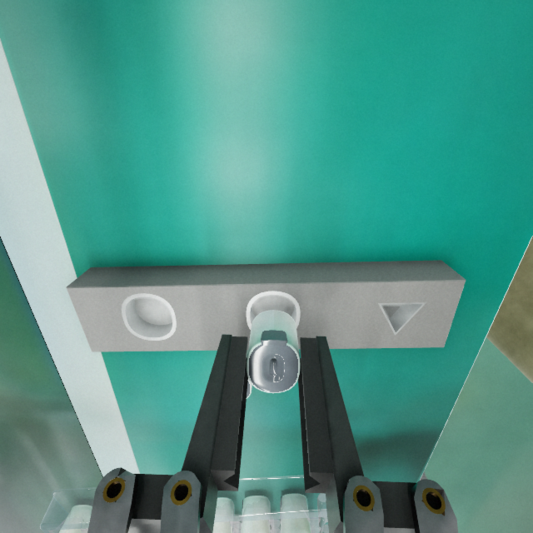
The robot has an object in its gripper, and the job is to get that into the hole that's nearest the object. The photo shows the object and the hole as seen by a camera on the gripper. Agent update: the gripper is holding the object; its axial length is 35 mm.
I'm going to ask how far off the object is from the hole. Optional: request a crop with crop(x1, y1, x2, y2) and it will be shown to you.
crop(220, 260, 370, 410)
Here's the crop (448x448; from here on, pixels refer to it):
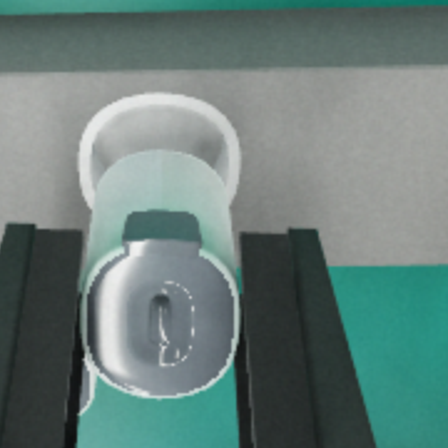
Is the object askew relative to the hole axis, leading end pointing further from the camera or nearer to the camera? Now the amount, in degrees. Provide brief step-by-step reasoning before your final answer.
If it were straight, the object would be seen about 40° from end-on
It's seen about 28° from end-on
Its back end leans 40 - 28 = 12° nearer to the camera, so its leading end points further from the camera
Answer: further, 12°
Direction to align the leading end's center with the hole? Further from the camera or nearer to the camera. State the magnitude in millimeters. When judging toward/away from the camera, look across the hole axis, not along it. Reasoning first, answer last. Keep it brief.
Leading end at (160, 219), hole at (159, 168)
Gap along the axis ≈ 10.3 mm
Pushed straight in, it lands at (160, 187)
Its miss has a component of 18.9 px further from the camera
Scale that way ≈ 3.87 px/mm
Offset = 18.9 / 3.87 = 4.9 mm
Answer: nearer, 4.9 mm
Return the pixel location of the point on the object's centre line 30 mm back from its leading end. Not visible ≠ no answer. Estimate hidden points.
(160, 305)
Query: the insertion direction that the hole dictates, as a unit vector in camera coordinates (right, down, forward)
[0.01, -0.45, 0.89]
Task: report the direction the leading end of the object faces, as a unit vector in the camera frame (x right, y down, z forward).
[0.03, -0.25, 0.97]
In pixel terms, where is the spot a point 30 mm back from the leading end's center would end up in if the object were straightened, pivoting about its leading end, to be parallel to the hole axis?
(162, 336)
